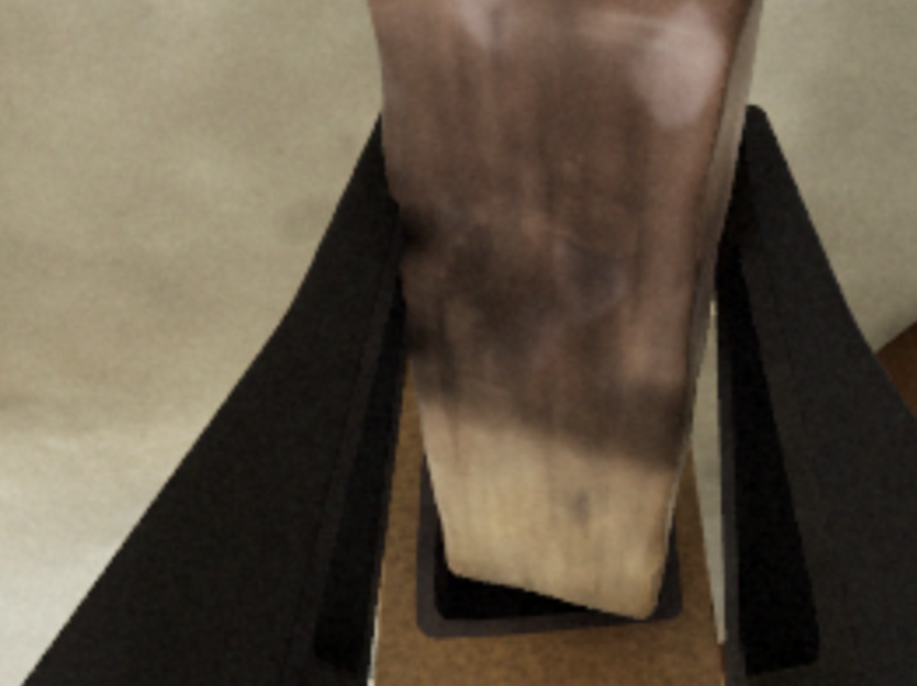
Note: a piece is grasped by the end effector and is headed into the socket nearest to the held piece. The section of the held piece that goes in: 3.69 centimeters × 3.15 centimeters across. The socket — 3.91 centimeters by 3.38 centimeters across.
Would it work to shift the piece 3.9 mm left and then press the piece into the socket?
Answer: No. Tilt the piece's rear end 3° to the far side, pivoting on its leading end. Twist it 18° counterclockwise, as seen from its rear end. Then make that move, and push it straight in.

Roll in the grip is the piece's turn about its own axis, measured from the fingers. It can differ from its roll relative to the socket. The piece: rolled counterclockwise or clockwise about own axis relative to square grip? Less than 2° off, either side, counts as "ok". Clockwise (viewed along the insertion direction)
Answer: Clockwise
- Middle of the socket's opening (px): (546, 516)
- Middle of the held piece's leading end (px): (568, 511)
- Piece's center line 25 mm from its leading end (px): (569, 450)
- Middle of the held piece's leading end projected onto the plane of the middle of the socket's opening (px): (568, 516)
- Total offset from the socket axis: 3.9 mm
